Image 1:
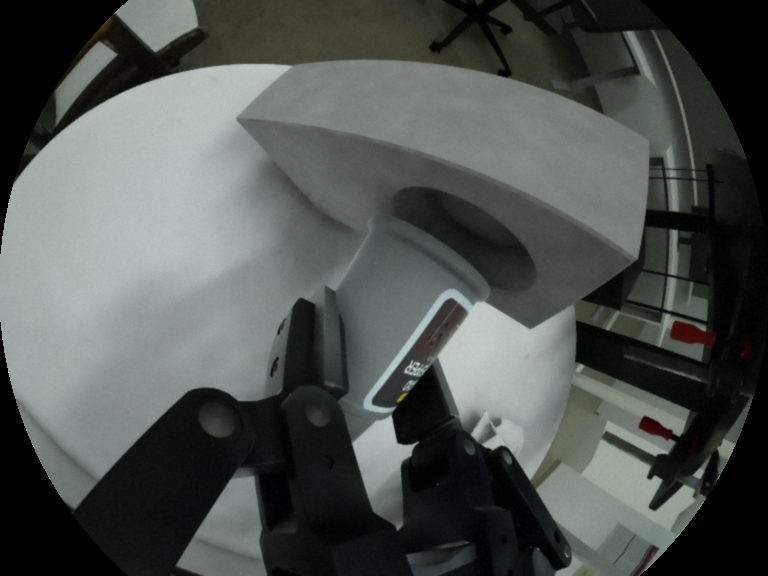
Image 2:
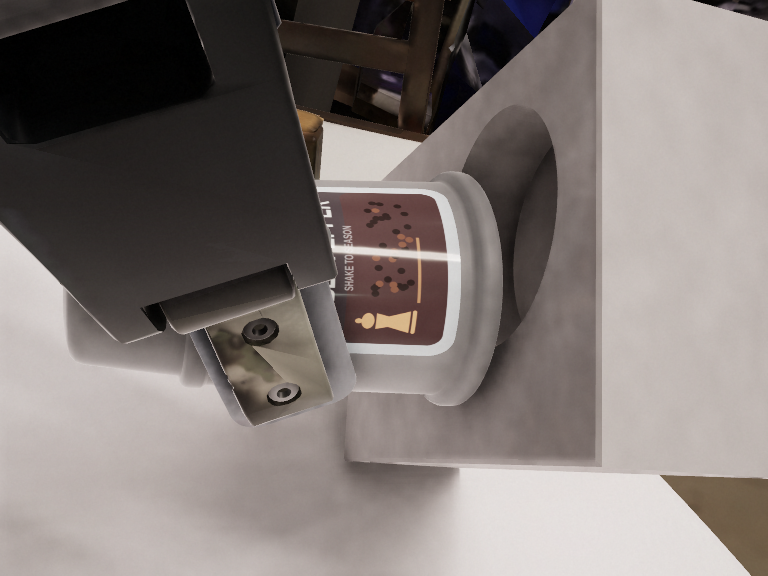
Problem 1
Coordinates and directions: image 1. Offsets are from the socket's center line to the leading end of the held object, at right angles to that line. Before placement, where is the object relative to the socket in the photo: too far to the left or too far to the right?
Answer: It's too far to the left.
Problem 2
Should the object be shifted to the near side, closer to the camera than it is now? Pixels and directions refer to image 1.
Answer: Yes
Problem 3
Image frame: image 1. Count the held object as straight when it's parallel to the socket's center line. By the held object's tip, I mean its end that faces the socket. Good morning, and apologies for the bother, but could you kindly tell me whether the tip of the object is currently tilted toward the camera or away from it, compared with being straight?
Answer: Toward
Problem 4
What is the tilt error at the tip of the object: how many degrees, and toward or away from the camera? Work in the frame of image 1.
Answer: 6° toward the camera
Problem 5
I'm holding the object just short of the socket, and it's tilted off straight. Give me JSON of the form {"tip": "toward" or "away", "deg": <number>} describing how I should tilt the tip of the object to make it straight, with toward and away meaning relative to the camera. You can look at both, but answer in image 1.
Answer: {"tip": "away", "deg": 6}
